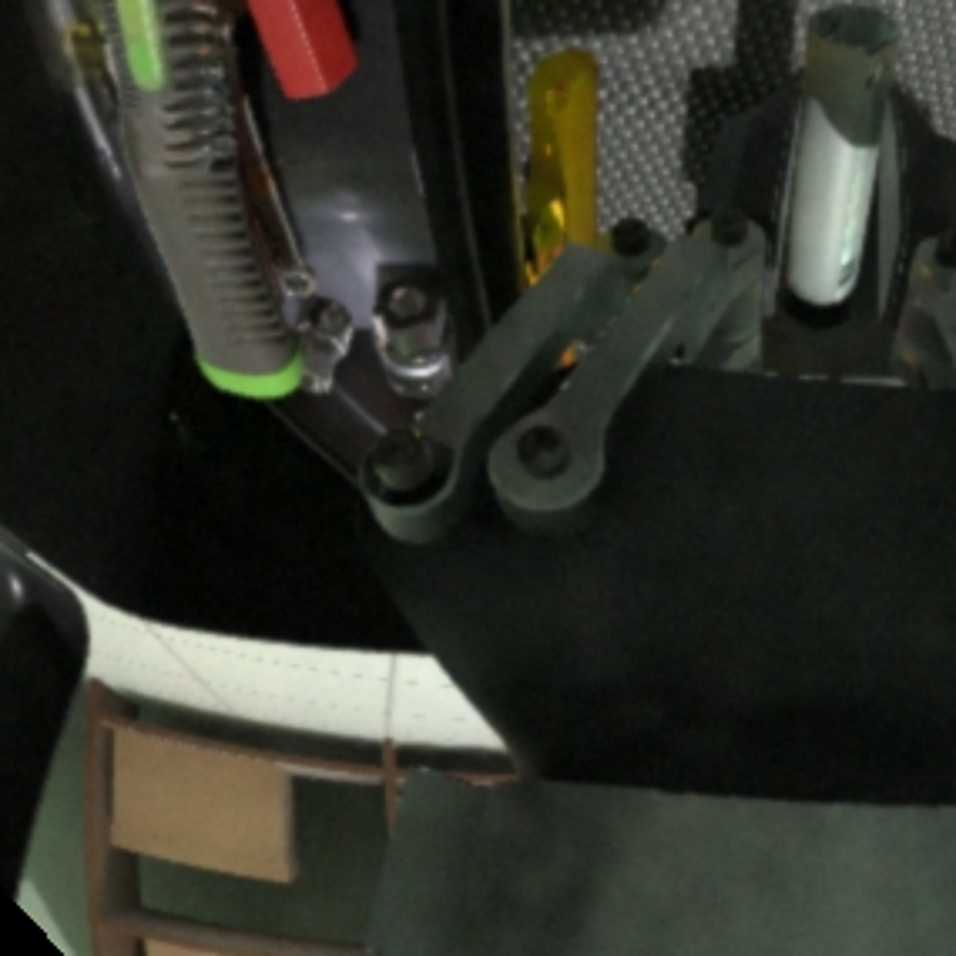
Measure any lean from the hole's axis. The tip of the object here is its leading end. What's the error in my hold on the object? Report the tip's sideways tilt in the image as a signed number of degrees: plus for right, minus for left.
5°
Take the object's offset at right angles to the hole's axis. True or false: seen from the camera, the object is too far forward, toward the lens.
False
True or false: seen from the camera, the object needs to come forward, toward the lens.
True
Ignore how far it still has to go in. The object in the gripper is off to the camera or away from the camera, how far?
Away from the camera, 4.9 mm.
